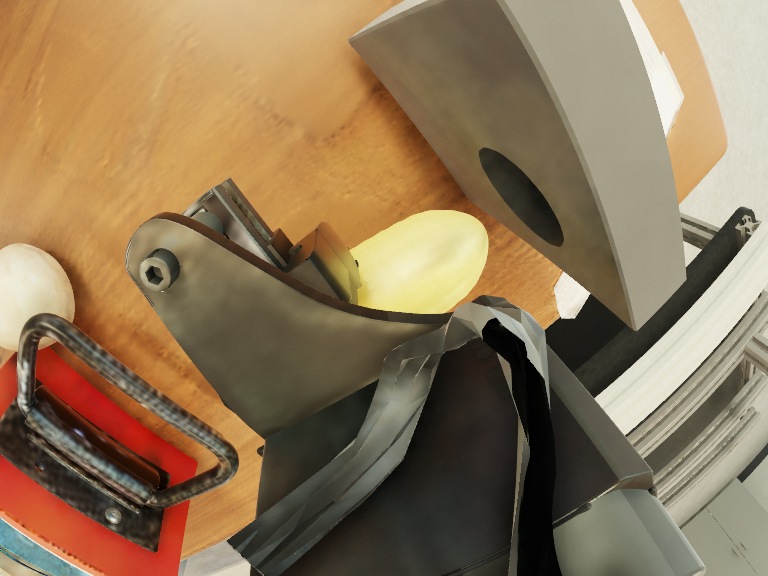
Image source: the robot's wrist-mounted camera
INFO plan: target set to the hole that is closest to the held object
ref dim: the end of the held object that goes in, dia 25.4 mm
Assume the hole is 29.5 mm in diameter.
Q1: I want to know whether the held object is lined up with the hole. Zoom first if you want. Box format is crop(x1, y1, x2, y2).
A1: crop(300, 60, 630, 390)
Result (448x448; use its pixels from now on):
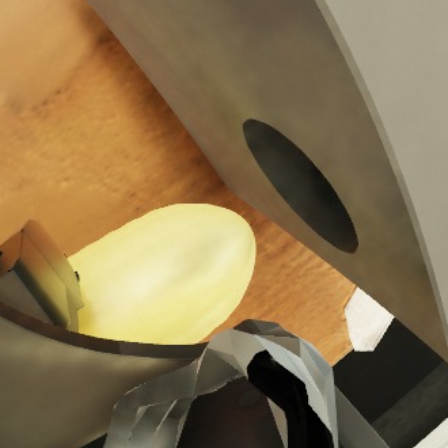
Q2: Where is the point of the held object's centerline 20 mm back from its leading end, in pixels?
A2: (167, 280)
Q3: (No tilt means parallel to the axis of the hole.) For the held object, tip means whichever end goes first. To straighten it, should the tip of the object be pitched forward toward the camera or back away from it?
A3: The tip should be pitched back away from the camera.
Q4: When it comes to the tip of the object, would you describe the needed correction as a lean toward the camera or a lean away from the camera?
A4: Away
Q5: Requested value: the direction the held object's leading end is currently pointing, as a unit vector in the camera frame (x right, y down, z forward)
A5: [0.81, -0.55, -0.20]
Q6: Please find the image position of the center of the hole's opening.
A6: (299, 187)
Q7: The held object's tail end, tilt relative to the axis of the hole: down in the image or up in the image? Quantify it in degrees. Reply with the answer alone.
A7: 6° up
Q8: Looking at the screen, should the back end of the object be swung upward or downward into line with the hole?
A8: downward
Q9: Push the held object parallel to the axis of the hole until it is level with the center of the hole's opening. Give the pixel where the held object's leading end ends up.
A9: (282, 197)
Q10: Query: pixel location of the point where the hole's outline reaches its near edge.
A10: (319, 170)
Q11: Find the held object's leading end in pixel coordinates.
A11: (248, 225)
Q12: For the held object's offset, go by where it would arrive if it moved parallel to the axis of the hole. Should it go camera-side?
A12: Yes.
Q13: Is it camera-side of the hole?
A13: No.
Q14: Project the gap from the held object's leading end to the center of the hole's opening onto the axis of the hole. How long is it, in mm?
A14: 9.1 mm
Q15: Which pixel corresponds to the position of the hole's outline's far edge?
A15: (284, 199)
